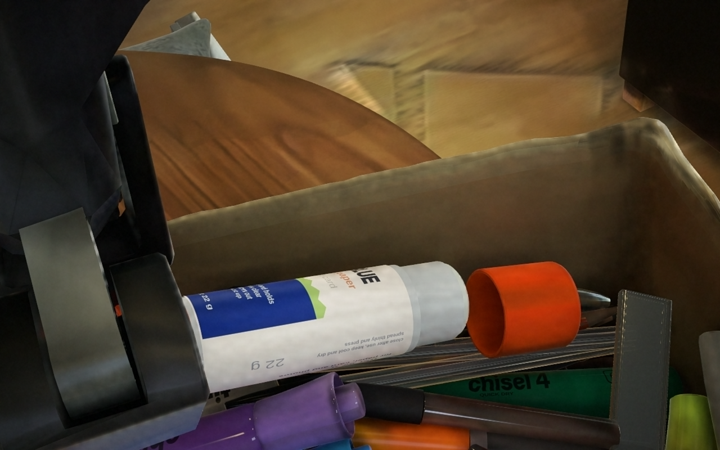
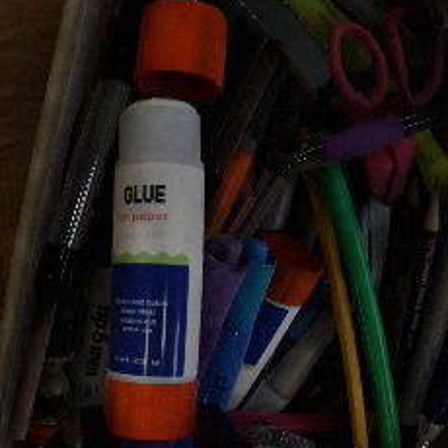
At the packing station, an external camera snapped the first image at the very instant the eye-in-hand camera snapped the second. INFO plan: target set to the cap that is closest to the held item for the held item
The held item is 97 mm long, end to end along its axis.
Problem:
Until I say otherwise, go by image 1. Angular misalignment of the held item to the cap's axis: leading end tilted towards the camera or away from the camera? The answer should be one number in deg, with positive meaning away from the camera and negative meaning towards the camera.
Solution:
6

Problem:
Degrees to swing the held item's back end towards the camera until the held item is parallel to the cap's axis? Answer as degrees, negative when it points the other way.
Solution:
-6

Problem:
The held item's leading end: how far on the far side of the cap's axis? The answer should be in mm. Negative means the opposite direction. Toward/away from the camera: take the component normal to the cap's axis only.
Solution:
1.4

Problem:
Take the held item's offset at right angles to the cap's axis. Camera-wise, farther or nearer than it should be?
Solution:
Farther

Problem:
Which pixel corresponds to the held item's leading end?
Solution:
(450, 299)

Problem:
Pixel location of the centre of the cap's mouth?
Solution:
(483, 313)

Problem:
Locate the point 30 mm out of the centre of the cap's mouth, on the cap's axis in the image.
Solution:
(391, 324)

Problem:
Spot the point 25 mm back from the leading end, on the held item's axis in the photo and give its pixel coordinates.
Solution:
(376, 311)

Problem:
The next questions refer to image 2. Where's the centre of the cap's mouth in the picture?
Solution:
(178, 86)

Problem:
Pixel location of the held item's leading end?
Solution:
(159, 109)

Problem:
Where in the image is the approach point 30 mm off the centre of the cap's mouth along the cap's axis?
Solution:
(169, 177)

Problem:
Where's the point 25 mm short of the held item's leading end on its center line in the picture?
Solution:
(160, 188)

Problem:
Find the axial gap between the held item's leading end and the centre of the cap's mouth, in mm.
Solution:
9.6

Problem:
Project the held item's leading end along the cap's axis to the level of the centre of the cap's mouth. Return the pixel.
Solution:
(162, 81)

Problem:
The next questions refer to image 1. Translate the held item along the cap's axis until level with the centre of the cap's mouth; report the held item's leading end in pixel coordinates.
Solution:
(479, 295)

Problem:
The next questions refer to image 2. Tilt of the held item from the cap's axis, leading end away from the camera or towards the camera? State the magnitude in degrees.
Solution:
2° away

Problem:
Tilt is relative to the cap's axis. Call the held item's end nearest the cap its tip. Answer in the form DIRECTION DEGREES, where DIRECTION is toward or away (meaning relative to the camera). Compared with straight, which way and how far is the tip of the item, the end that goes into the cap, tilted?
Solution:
away 2

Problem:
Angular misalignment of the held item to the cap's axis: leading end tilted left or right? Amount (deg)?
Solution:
6° left
